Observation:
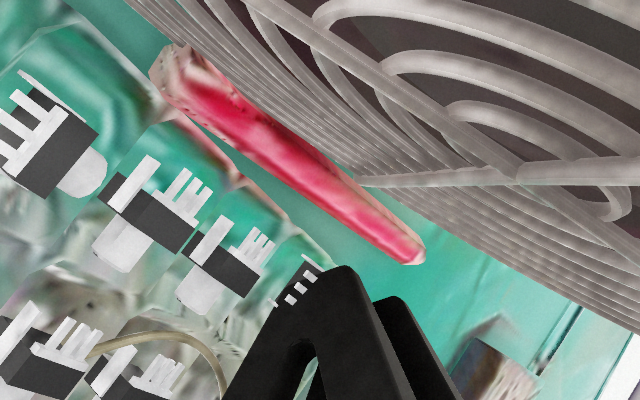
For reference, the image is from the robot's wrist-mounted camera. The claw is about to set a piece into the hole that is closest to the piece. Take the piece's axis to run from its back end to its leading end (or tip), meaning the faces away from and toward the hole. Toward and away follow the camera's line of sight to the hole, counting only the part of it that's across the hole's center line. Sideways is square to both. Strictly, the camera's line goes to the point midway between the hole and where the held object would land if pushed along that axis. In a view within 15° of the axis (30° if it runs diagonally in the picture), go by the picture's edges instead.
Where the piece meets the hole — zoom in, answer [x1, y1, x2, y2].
[150, 160, 380, 390]
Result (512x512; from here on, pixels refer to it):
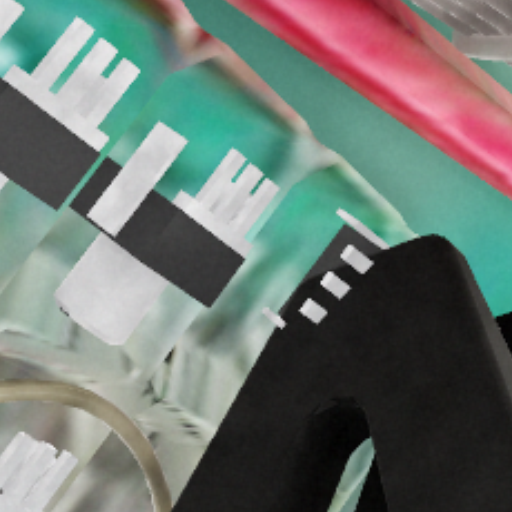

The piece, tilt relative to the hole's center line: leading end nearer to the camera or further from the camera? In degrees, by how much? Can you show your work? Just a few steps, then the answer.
If it were straight, the piece would be seen about 56° from end-on
It's seen about 41° from end-on
Its back end leans 56 - 41 = 15° nearer to the camera, so its leading end points further from the camera
=> further, 15 deg

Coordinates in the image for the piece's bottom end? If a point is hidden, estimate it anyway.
(327, 280)

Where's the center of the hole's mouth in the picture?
(288, 302)

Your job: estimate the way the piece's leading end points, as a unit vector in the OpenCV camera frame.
[-0.56, -0.29, 0.78]

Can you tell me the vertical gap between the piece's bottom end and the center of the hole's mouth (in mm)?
2.2 mm

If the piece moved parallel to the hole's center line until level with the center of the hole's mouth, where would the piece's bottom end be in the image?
(310, 268)
